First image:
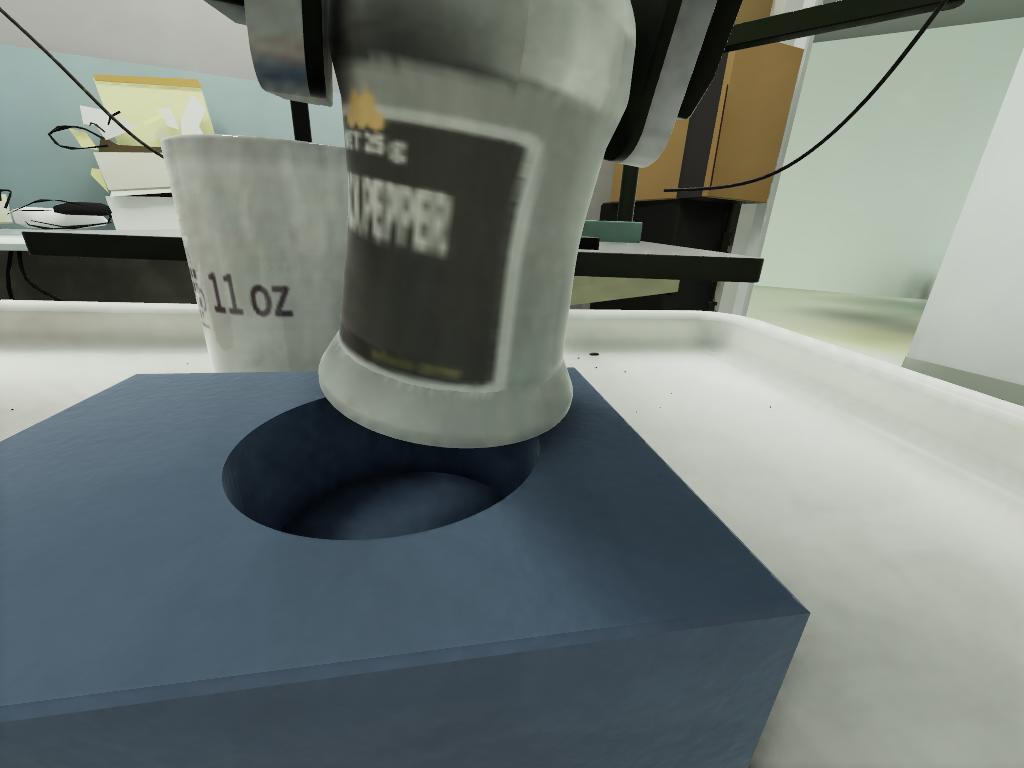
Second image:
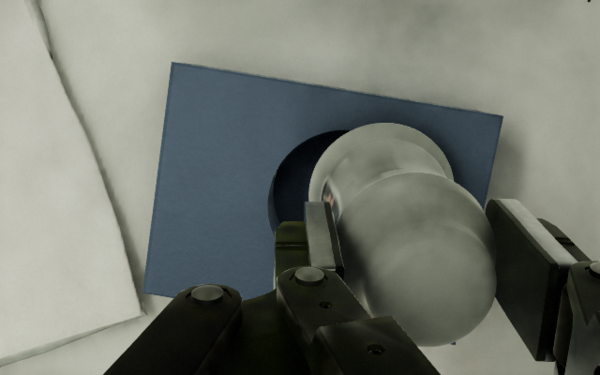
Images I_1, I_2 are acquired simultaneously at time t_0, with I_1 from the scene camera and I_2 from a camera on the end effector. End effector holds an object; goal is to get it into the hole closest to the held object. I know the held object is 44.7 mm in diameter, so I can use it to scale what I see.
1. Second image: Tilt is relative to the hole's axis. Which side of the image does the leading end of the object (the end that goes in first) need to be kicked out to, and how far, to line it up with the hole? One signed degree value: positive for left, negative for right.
-5°
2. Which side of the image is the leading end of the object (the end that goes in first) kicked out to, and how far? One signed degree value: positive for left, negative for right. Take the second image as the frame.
5°
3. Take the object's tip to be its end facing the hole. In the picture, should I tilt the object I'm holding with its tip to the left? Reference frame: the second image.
No
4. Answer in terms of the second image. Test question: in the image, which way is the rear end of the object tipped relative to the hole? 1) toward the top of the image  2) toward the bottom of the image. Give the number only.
2
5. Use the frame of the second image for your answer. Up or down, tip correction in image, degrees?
Down 8°
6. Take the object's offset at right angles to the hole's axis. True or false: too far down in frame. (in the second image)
False
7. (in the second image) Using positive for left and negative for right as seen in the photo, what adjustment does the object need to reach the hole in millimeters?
+11.0 mm
